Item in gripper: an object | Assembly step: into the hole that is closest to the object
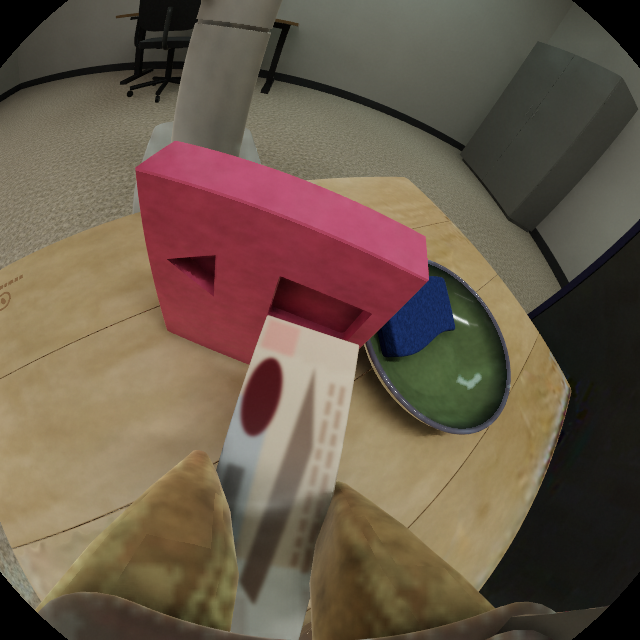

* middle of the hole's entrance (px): (313, 316)
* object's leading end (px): (305, 346)
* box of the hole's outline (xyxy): [265, 275, 372, 348]
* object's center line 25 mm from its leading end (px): (294, 389)
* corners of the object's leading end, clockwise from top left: (267, 314), (359, 344), (334, 371), (260, 347)
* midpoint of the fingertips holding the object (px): (270, 472)
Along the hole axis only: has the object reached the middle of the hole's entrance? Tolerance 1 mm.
no
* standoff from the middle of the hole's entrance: 18.9 mm
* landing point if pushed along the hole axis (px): (313, 318)
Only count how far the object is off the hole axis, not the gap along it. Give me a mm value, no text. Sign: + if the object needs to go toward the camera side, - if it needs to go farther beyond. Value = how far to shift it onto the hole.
2.0
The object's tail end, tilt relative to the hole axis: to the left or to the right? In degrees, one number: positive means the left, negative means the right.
-2
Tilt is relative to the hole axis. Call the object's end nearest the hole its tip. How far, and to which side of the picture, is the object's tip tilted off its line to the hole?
2° to the left
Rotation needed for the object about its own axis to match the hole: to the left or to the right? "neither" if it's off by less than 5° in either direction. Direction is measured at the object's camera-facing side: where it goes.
neither
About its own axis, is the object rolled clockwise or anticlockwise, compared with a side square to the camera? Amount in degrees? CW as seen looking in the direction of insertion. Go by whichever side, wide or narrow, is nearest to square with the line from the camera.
7° clockwise
